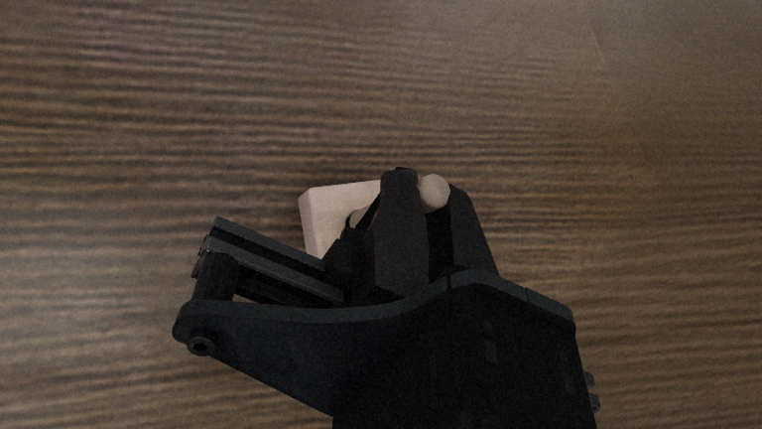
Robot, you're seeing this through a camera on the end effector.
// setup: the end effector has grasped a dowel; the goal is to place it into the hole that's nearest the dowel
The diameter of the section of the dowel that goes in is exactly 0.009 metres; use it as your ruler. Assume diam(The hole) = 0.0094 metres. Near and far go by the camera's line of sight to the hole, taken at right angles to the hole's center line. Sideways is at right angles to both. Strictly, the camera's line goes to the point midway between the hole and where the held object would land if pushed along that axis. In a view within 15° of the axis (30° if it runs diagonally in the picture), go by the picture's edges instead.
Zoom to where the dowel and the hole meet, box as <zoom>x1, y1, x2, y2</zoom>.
<zoom>310, 190, 410, 290</zoom>
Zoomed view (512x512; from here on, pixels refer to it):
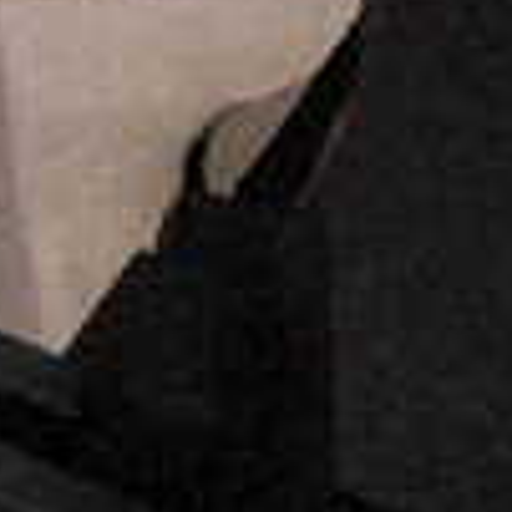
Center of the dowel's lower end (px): (271, 174)
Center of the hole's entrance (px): (261, 181)
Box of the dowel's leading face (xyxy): [203, 103, 338, 246]
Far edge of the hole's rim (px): (329, 148)
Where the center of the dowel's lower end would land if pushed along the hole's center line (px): (256, 182)
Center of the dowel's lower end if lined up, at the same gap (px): (276, 173)
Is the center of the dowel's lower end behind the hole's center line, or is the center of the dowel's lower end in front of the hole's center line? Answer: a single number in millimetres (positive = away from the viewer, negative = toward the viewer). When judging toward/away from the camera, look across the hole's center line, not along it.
-0.3
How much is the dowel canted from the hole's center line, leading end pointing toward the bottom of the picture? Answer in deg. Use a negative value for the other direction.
0
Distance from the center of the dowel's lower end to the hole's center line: 0.3 mm
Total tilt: 5 degrees
